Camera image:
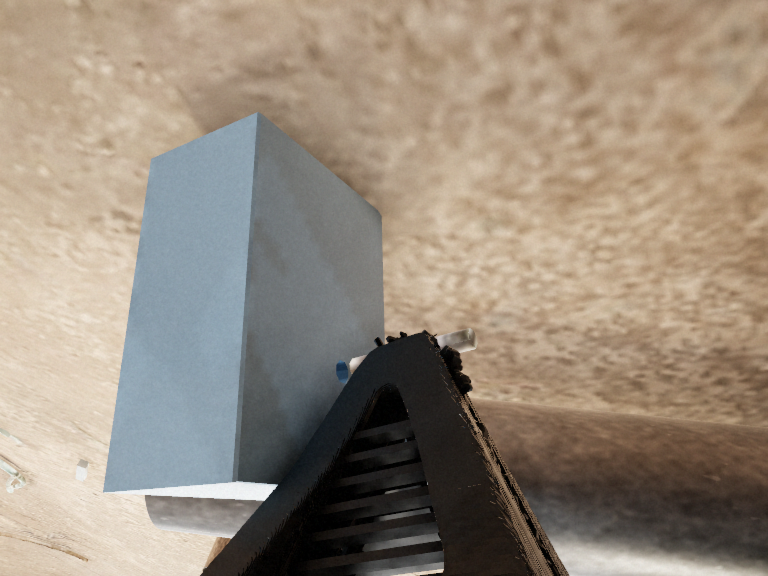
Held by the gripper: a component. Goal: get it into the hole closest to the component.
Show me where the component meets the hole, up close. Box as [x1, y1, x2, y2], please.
[320, 290, 490, 460]
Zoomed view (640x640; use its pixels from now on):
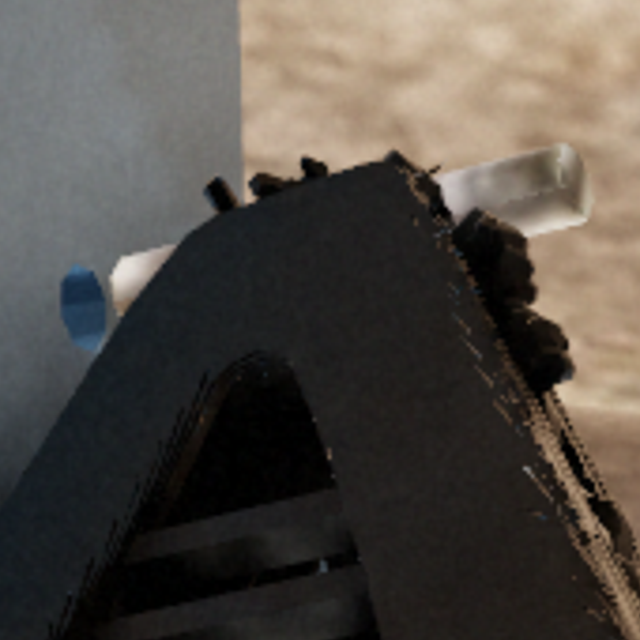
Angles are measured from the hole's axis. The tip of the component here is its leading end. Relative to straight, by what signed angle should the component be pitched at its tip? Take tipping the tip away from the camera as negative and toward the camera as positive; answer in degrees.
-2°
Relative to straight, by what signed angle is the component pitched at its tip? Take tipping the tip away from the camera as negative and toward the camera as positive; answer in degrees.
+2°
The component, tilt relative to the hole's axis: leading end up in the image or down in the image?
down
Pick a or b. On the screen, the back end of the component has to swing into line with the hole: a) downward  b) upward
a
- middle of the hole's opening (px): (84, 307)
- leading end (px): (127, 295)
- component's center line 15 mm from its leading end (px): (345, 240)
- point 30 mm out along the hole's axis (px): (531, 231)
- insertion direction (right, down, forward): [-0.87, 0.21, 0.45]
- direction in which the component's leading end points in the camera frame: [-0.87, 0.27, 0.41]
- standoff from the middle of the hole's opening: 0.0033 m
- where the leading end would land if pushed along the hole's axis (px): (82, 303)
